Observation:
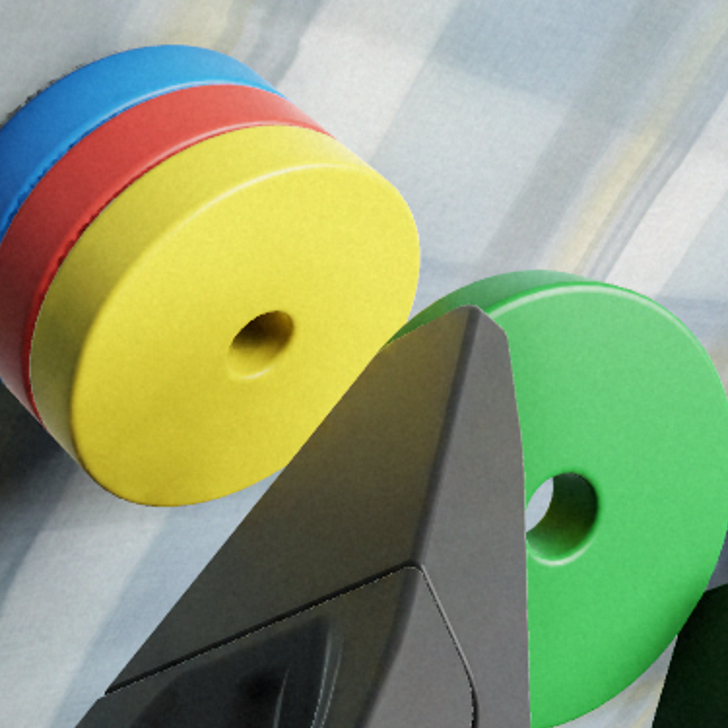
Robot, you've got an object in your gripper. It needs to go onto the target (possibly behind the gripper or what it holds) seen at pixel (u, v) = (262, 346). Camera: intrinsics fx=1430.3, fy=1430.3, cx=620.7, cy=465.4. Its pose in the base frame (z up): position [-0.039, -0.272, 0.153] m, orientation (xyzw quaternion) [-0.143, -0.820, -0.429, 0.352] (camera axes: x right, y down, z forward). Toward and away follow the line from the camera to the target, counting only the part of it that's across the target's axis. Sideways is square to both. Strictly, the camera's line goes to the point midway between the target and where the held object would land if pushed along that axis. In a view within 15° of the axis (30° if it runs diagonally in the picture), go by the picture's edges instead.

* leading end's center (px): (515,493)
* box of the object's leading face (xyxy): [308, 270, 687, 705]
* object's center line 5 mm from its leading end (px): (545,508)
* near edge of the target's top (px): (151,249)
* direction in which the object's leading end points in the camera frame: [-0.61, -0.26, 0.75]
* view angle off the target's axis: 54°
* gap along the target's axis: 32.8 mm
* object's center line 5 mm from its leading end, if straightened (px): (551,526)
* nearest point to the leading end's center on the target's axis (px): (470,543)
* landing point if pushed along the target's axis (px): (303,301)
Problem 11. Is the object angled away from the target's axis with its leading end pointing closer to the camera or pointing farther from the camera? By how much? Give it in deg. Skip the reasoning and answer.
farther, 28°
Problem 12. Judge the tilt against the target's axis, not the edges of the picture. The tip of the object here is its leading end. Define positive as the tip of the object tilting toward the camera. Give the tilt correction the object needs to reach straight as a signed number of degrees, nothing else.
28
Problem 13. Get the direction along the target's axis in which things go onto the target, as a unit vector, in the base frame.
[0.00, 0.00, -1.00]
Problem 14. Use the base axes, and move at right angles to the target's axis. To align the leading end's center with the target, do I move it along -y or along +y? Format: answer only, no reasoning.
+y
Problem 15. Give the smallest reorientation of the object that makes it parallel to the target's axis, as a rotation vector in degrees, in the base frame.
[-29, -2, 0]
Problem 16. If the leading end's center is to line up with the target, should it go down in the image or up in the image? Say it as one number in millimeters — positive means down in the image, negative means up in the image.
6.3
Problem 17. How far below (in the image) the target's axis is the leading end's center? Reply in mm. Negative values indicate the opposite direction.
-6.3
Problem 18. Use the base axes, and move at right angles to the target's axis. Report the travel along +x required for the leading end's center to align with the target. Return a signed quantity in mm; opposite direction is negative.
5.7
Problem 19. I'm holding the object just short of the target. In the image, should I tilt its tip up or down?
Up
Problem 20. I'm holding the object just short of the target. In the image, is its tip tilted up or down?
Down
